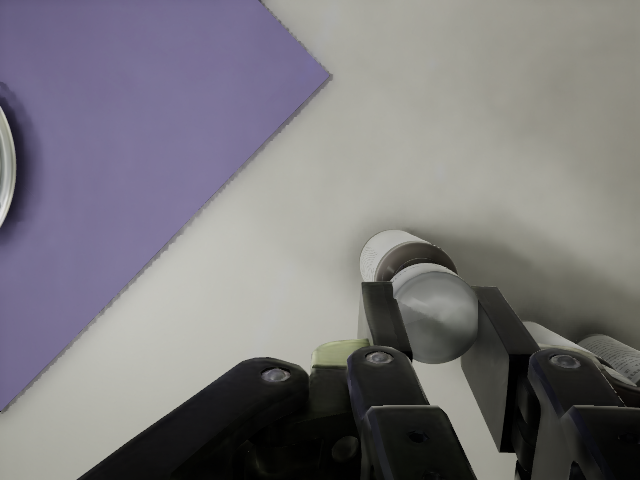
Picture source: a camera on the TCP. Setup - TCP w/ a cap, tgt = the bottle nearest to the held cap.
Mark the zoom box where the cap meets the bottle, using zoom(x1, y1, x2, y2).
zoom(330, 220, 490, 380)
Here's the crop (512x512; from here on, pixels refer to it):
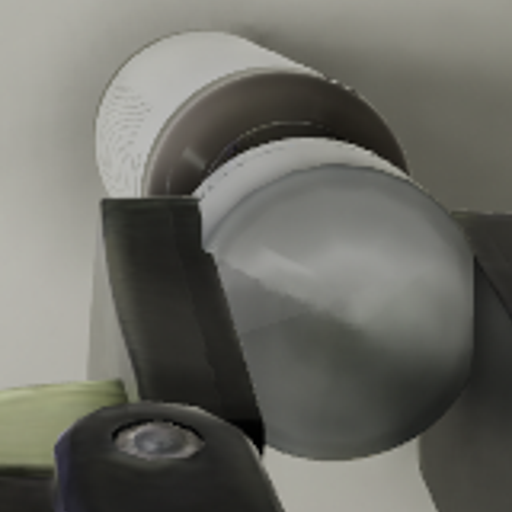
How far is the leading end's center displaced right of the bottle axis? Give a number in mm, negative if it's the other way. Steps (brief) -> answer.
Leading end at (304, 279), bottle at (299, 220)
Gap along the axis ≈ 23.9 mm
Pushed straight on, it lands at (255, 232)
Its miss has a component of 43.4 px left
Scale that way ≈ 11.73 px/mm
Offset = 43.4 / 11.73 = 3.7 mm
Final answer: -3.7
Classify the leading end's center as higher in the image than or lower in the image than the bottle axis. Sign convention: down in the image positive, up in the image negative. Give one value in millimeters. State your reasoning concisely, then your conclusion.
Leading end at (304, 279), bottle at (299, 220)
Gap along the axis ≈ 23.9 mm
Pushed straight on, it lands at (255, 232)
Its miss has a component of 11.2 px down in the image
Scale that way ≈ 11.69 px/mm
Offset = 11.2 / 11.69 = 1.0 mm
Final answer: 1.0
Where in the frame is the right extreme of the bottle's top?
(393, 220)
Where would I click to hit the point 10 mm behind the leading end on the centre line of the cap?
(329, 306)
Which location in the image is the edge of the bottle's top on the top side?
(300, 126)
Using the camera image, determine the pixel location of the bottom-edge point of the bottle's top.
(298, 314)
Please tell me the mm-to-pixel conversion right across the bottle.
11.7
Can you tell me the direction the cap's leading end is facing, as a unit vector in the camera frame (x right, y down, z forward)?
[-0.04, -0.10, 0.99]
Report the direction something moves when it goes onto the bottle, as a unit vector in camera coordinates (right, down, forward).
[-0.03, -0.07, 1.00]
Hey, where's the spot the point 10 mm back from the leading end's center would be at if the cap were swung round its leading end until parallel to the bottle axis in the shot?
(328, 302)
